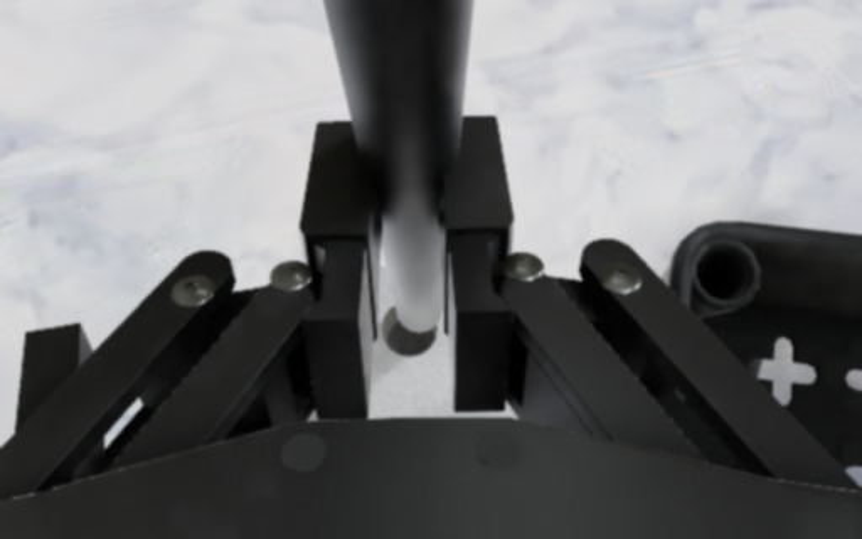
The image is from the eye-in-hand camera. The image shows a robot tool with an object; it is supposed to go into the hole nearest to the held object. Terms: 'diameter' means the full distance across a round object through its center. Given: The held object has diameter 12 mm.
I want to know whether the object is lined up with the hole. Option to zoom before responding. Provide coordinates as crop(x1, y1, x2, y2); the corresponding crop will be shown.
crop(350, 230, 520, 400)
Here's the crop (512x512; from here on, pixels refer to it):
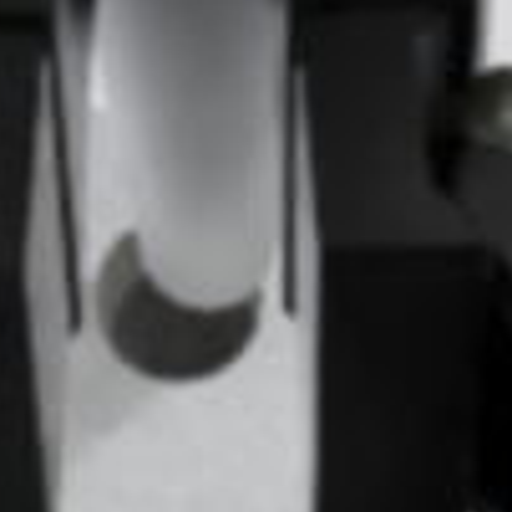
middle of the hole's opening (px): [178, 297]
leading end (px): [208, 241]
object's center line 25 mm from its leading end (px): [205, 193]
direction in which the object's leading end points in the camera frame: [0.00, 0.20, 0.98]
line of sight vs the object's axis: 8.7°

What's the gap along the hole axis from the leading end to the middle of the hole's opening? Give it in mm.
Unclear from nearly end-on: roughly 0 to 19 mm. A look from the side would settle it.
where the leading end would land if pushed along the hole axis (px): [209, 263]

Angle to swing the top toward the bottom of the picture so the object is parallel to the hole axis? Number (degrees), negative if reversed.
0.5

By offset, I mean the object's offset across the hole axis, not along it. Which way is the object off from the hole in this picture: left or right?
right

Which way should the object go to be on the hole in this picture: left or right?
left

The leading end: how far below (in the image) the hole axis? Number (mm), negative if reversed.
-3.1
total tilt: 0.5°
